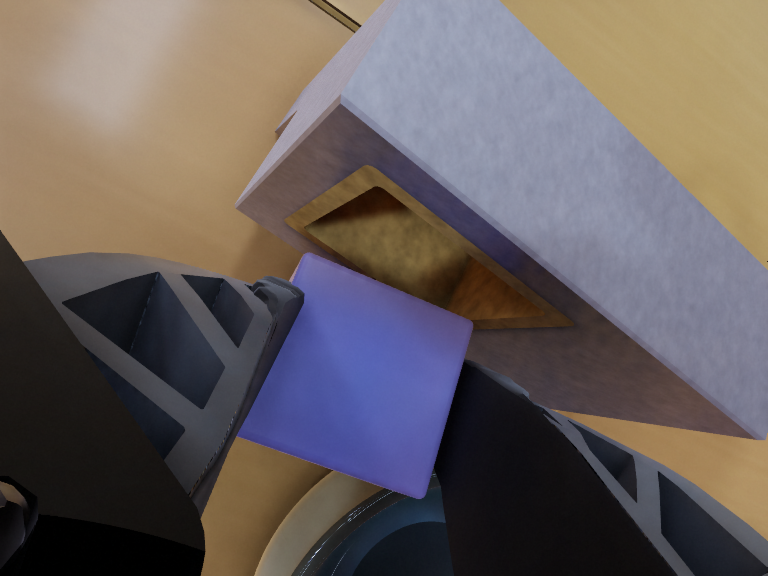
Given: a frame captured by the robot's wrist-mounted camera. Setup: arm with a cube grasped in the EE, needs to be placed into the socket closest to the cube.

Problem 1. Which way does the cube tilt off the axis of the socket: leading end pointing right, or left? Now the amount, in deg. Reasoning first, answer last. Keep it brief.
Leading end at [370, 304]
20 mm back along its center line: [332, 411]
If it were straight, that would be at [316, 404]
The difference has a component of 17.5 px right
At about 5.93 px/mm, that's 17.5 / 5.93 = 3.0 mm
Its tail end leans asin(3.0 / 20) = 9° that way, so its leading end points left
Final answer: left, 9 degrees

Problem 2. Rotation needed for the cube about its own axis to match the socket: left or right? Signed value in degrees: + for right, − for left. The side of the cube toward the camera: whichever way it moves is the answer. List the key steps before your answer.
Across its leading end, its midline runs from [292, 272] to [443, 334]
Matched to the socket, that would run from [297, 268] to [435, 336]
So it's rolled about 12° left
Final answer: 12

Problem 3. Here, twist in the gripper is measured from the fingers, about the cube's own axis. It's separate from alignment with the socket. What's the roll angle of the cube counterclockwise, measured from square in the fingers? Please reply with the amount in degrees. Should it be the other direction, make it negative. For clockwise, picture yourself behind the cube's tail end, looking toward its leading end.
-1

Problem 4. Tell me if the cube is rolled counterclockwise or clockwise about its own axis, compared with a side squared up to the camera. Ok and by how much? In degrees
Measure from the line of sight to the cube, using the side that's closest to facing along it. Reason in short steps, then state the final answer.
Across its leading end, its midline runs from [292, 272] to [443, 334]
Square to the camera, that would run from [292, 276] to [447, 331]
So it's rolled about 11° clockwise
Final answer: clockwise, 11 degrees

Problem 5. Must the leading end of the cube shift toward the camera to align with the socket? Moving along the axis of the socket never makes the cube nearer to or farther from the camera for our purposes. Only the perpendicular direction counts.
yes
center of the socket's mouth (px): [414, 267]
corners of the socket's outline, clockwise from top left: [302, 227], [378, 184], [548, 315], [437, 322]
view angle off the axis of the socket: 69 degrees
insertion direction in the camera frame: [0.45, -0.84, 0.31]
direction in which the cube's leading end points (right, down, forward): [0.31, -0.89, 0.32]
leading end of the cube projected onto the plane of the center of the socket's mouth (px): [382, 281]
